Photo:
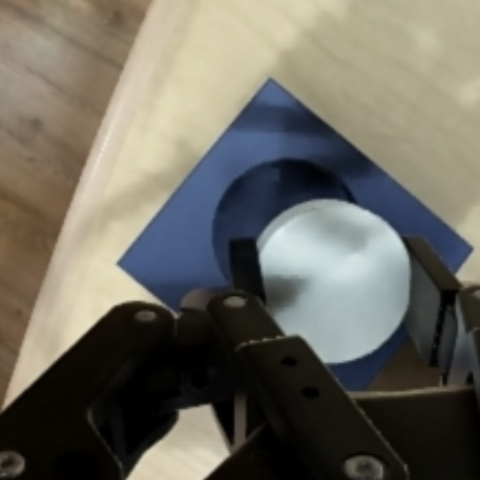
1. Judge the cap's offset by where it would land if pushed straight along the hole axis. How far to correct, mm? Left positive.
10.0 mm
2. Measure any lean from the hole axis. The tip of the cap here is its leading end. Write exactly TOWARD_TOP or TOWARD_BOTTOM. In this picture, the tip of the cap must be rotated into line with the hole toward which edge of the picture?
TOWARD_BOTTOM
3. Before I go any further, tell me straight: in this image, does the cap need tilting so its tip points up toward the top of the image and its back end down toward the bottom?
No
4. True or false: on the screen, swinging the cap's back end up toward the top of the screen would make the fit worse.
False
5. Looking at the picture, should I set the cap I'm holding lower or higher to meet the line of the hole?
higher
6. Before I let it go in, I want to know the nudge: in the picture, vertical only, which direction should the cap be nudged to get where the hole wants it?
Up
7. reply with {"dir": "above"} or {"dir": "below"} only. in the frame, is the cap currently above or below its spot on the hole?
{"dir": "below"}
